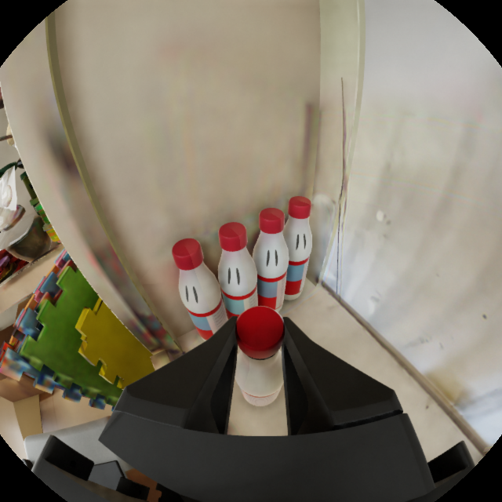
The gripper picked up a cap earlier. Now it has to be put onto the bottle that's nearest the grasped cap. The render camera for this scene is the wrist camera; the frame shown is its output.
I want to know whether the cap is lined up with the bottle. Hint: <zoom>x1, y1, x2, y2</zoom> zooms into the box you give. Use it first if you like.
<zoom>200, 310, 300, 410</zoom>
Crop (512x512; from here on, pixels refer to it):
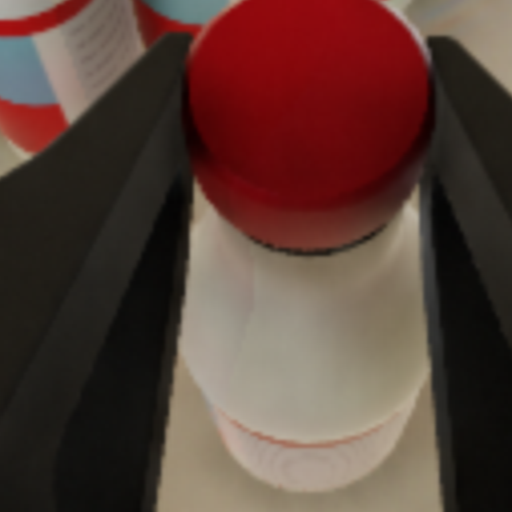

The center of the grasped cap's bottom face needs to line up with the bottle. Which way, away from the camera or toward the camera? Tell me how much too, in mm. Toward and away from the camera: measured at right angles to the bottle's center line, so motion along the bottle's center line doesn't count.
Toward, 2.1 mm

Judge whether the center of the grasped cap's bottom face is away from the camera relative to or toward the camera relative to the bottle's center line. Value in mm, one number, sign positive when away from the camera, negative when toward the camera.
2.1

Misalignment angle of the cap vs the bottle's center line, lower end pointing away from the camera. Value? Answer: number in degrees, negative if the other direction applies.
5

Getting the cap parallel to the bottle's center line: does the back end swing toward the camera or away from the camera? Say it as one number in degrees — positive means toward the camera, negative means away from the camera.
-5
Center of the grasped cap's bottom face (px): (307, 136)
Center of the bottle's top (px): (310, 164)
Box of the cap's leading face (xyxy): [187, 31, 427, 250]
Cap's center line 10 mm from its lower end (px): (308, 102)
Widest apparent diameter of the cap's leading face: 241 px
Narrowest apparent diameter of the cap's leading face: 218 px
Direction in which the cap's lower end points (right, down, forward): [0.03, 0.68, 0.73]
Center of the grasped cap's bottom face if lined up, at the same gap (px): (310, 154)
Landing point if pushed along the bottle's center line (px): (307, 147)
